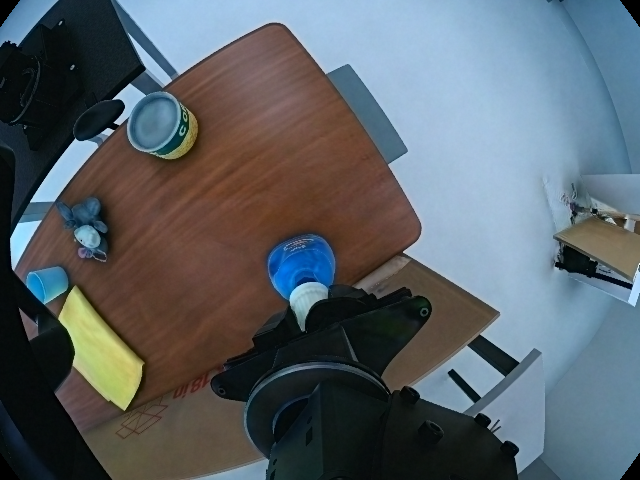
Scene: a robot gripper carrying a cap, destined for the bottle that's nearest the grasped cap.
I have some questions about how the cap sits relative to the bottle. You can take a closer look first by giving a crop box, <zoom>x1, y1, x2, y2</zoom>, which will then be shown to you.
<zoom>280, 220, 380, 320</zoom>
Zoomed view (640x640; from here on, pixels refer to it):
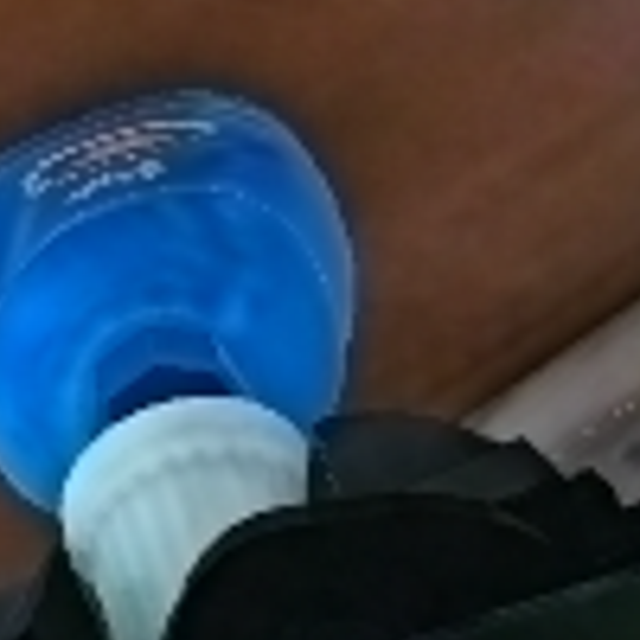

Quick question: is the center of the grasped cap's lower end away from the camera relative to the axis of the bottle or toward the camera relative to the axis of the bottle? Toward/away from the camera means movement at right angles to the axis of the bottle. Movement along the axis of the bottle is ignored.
toward

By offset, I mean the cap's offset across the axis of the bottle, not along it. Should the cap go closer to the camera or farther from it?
Farther

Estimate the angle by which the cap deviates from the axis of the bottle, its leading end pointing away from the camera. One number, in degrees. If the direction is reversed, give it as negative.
-25
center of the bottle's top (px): [174, 435]
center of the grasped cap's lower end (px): [186, 488]
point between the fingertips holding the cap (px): [227, 597]
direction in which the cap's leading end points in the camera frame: [-0.25, -0.51, 0.82]
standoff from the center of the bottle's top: 26.0 mm
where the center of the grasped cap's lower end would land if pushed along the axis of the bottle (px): [169, 412]
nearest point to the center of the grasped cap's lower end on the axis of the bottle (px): [193, 514]
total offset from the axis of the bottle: 2.9 mm
